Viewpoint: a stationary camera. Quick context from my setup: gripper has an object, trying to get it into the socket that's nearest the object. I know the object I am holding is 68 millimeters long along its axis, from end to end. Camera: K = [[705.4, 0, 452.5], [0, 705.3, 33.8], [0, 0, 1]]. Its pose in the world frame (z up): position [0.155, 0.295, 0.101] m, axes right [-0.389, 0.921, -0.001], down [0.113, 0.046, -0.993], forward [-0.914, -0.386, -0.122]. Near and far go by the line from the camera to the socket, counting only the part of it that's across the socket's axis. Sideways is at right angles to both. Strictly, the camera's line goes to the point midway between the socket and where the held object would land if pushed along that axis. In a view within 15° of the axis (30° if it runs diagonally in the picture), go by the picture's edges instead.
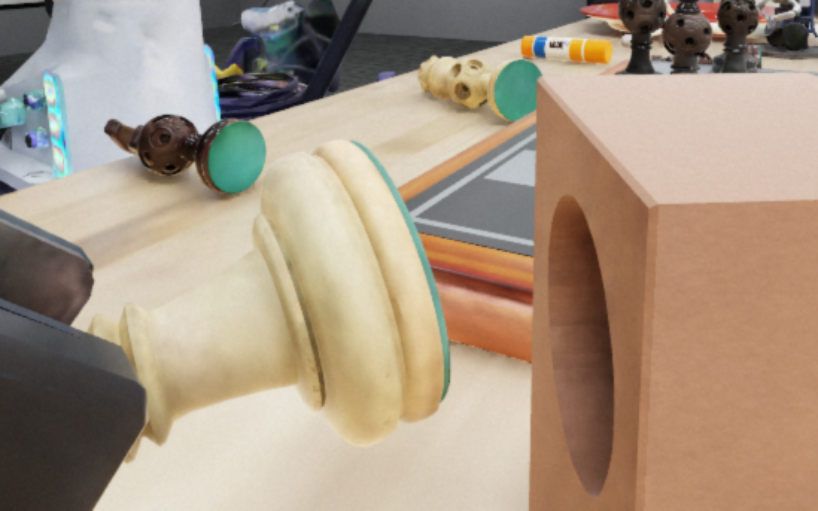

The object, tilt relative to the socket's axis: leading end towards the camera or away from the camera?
Away
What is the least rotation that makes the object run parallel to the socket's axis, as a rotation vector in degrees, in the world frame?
[-9, -5, -24]
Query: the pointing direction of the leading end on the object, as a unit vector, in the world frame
[-0.76, 0.62, 0.18]
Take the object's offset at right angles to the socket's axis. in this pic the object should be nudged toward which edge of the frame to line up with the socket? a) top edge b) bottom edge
b
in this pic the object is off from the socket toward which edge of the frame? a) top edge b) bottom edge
a
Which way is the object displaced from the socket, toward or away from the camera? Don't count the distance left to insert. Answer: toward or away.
toward
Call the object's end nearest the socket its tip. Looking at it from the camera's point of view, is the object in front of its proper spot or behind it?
front
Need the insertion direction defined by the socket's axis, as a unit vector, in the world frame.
[-0.45, 0.89, 0.00]
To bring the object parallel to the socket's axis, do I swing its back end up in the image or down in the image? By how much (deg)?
20 deg up
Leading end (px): (391, 267)
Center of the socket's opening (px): (574, 334)
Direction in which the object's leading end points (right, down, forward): [0.87, -0.23, 0.44]
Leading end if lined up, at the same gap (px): (392, 341)
